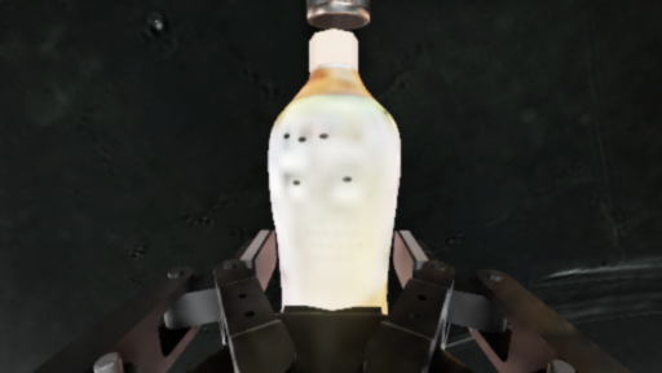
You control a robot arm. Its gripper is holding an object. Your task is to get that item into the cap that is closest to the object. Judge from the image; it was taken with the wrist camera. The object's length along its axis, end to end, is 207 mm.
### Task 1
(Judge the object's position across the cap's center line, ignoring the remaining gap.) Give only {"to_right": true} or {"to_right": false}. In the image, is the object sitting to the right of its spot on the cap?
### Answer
{"to_right": false}

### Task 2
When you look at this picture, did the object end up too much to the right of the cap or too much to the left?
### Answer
left

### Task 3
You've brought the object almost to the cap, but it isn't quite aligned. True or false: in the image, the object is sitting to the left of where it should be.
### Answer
True

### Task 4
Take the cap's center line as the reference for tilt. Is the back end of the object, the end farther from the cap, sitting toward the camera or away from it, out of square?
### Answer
Toward the camera

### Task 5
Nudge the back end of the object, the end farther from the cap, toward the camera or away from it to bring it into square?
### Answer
Away from it
